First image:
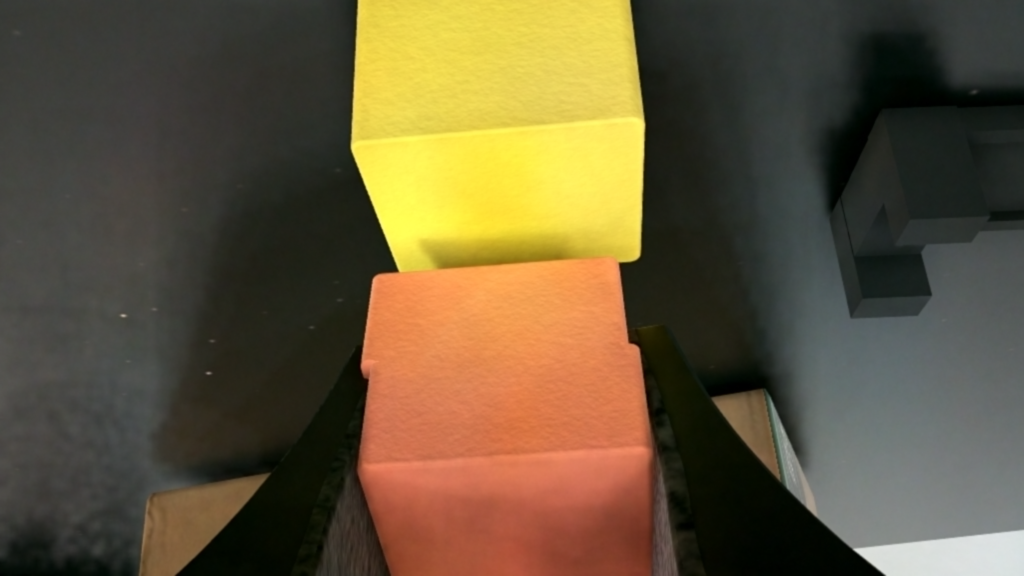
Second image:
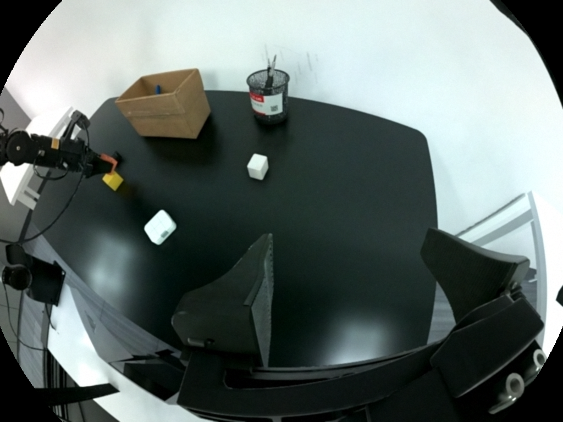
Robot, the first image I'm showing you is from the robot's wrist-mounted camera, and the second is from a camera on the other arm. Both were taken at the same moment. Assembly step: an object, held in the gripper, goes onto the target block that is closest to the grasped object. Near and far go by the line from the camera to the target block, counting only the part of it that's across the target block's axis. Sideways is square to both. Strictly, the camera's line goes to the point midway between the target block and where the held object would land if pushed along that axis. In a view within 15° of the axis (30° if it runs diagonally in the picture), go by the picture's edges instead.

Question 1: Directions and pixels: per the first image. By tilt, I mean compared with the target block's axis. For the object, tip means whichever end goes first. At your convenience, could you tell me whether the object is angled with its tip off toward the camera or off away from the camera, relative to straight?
Away

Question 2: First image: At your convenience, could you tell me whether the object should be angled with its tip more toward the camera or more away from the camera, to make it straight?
Toward

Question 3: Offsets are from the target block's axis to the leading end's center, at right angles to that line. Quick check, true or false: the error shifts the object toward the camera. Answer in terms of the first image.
False

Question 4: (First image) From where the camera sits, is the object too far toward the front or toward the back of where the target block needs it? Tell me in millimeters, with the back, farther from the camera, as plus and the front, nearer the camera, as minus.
+20.1 mm

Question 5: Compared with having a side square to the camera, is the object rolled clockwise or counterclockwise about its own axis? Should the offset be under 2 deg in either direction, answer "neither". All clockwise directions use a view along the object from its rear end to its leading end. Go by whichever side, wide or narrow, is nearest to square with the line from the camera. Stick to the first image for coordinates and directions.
Counterclockwise

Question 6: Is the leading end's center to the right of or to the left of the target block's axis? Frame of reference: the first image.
Left

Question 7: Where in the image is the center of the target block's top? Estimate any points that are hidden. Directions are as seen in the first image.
x=509, y=209

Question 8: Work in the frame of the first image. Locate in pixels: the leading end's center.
x=506, y=352

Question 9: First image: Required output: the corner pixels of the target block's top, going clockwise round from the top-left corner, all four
x=346, y=143, x=646, y=117, x=641, y=262, x=400, y=281

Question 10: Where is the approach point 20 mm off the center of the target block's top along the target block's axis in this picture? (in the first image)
x=514, y=345

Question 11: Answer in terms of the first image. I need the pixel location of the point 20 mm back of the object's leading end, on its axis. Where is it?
x=507, y=463

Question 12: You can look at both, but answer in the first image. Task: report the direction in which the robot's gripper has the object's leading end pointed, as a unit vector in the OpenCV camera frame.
[0.00, -0.68, 0.74]

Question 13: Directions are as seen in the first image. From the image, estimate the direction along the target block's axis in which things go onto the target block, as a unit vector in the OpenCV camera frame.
[-0.04, -0.88, 0.47]

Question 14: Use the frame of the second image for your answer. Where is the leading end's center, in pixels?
x=111, y=166

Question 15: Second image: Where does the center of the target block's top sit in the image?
x=109, y=175

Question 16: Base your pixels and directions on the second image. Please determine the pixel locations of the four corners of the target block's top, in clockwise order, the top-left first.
x=110, y=167, x=116, y=172, x=107, y=184, x=102, y=178

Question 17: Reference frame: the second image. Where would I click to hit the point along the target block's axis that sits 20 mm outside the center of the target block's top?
x=104, y=171

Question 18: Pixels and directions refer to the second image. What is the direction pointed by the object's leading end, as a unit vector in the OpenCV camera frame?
[0.18, 0.14, 0.97]

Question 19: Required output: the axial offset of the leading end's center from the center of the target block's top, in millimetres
11.7

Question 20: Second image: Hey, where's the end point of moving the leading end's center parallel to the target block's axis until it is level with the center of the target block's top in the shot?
x=114, y=169

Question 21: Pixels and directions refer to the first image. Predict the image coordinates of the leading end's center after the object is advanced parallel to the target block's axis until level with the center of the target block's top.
x=504, y=281

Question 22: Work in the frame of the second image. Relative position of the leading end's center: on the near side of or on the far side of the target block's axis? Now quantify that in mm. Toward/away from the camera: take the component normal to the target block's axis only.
2.2 mm to the near side

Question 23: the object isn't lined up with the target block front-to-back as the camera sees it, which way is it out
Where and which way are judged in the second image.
forward, toward the camera
